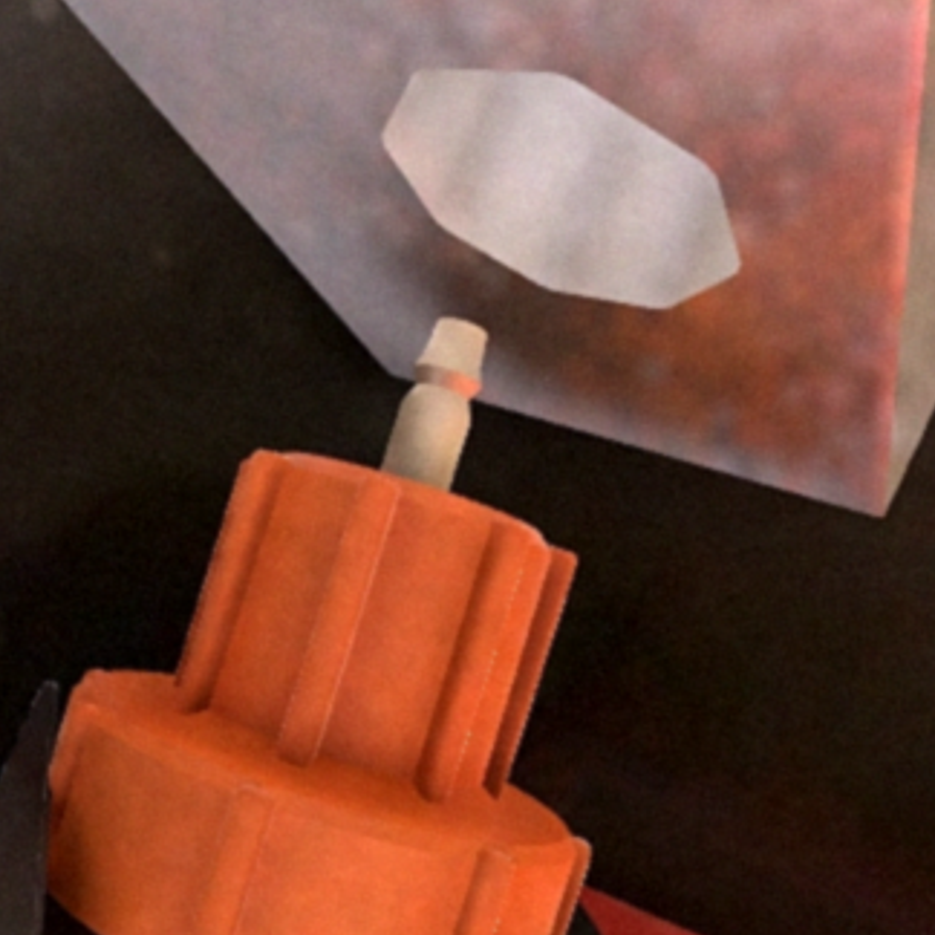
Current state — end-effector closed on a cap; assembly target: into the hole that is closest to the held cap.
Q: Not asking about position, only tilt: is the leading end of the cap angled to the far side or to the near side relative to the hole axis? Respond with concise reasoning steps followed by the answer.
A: If it were straight, the cap would be seen about 70° from end-on
It's seen about 75° from end-on
Its back end leans 75 - 70 = 5° to the far side, so its leading end points to the near side
=> near side

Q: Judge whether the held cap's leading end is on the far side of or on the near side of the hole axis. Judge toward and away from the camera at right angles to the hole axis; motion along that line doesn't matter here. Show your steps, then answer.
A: Leading end at [462, 328], hole at [553, 202]
Gap along the axis ≈ 15.4 mm
Pushed straight in, it lands at [519, 211]
Its miss has a component of 23.1 px to the far side
Scale that way ≈ 4.31 px/mm
Offset = 23.1 / 4.31 = 5.4 mm
=> far side

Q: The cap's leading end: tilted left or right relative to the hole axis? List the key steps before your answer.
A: Leading end at [462, 328]
50 mm back along its center line: [334, 733]
If it were straight, that would be at [274, 713]
The difference has a component of 62.9 px right
At about 8.55 px/mm, that's 62.9 / 8.55 = 7.4 mm
Its back end leans asin(7.4 / 50) = 9° that way, so its leading end points left
=> left

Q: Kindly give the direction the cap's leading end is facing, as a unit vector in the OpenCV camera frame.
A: [0.30, -0.95, -0.03]

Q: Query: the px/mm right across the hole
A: 8.9
